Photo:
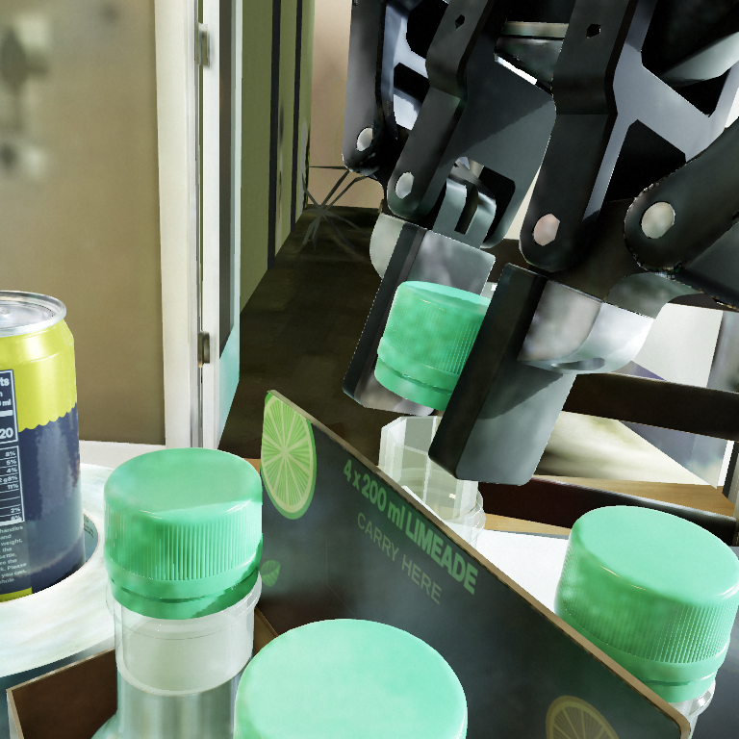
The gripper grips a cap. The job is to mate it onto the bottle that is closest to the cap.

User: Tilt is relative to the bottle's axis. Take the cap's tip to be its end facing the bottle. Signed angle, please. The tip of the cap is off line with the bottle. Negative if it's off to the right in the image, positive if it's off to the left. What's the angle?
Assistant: 10°
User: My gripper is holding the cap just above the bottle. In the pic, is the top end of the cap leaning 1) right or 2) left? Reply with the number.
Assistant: 1
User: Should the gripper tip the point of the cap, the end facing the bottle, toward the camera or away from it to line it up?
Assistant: Away from it
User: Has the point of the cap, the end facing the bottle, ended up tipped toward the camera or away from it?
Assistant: Toward the camera
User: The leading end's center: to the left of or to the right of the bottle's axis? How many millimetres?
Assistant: left, 0.2 mm
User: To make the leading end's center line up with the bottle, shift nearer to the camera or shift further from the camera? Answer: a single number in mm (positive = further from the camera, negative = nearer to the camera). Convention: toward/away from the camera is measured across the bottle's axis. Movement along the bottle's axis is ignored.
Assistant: 4.1
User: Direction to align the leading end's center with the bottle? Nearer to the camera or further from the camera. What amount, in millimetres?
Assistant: further, 4.1 mm
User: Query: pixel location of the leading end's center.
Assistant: [436, 389]
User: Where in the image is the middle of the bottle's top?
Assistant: [432, 434]
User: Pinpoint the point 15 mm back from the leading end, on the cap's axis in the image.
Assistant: [458, 316]
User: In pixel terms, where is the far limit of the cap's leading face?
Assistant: [437, 373]
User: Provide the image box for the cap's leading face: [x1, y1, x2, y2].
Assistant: [373, 365, 498, 416]
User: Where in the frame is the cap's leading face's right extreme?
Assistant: [498, 407]
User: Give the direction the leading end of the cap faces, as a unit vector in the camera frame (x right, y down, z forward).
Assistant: [-0.26, 0.93, 0.27]
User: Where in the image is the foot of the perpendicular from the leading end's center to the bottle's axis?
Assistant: [438, 383]
